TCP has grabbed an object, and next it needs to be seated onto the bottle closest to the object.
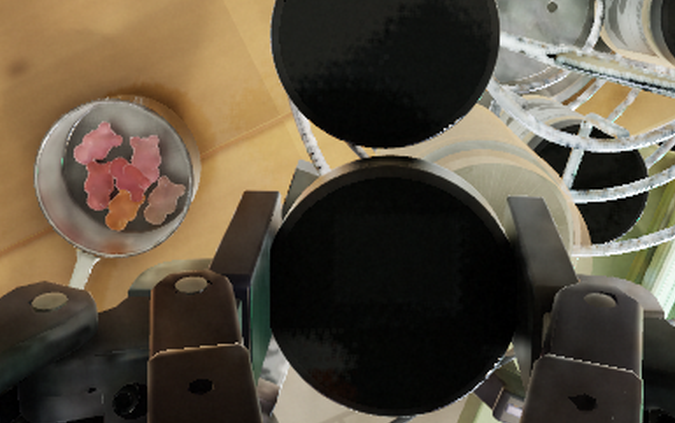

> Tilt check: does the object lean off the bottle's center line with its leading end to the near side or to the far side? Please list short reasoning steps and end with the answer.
Leading end at (391, 273)
10 mm back along its center line: (390, 290)
If it were straight, that would be at (393, 292)
The difference has a component of 3.1 px to the near side
At about 5.51 px/mm, that's 3.1 / 5.51 = 0.6 mm
Its back end leans asin(0.6 / 10) = 3° that way, so its leading end points to the far side
Answer: Far side
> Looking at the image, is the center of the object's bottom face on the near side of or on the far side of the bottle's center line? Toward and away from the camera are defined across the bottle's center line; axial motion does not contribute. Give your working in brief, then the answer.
Leading end at (391, 273), bottle at (482, 242)
Gap along the axis ≈ 23.3 mm
Pushed straight on, it lands at (385, 237)
Its miss has a component of 34.0 px to the near side
Scale that way ≈ 4.54 px/mm
Offset = 34.0 / 4.54 = 7.5 mm
Answer: Near side
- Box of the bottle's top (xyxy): [395, 155, 570, 325]
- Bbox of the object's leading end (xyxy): [273, 154, 512, 389]
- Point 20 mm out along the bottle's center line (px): (498, 273)
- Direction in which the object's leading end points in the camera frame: [0.10, -0.07, 0.99]
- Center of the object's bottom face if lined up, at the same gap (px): (501, 278)
